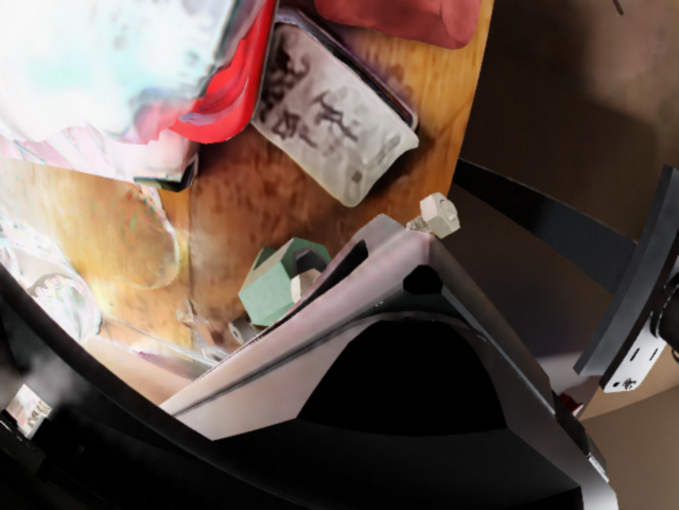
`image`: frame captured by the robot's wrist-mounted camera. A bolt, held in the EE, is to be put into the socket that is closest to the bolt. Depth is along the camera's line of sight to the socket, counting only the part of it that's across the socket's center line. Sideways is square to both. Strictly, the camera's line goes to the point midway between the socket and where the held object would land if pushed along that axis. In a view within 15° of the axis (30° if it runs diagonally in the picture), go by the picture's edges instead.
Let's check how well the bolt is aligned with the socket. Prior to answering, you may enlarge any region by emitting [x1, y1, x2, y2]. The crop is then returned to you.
[210, 190, 390, 370]
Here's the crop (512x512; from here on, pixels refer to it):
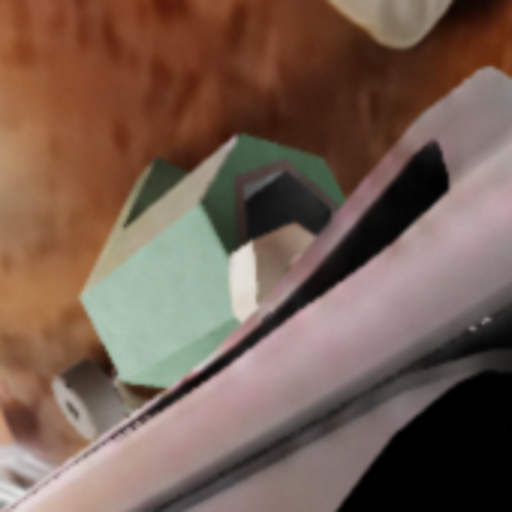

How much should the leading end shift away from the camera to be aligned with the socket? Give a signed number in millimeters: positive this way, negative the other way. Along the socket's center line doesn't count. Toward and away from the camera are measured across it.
11.6

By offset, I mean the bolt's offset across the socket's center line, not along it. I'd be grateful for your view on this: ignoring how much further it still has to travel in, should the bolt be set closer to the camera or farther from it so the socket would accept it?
farther

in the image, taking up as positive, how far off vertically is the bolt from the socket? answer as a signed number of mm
-7.1 mm
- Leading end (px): (275, 296)
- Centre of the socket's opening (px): (291, 225)
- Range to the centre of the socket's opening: 13.7 cm
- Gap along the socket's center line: 2.0 mm
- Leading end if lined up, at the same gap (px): (299, 220)
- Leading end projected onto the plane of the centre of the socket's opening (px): (266, 301)
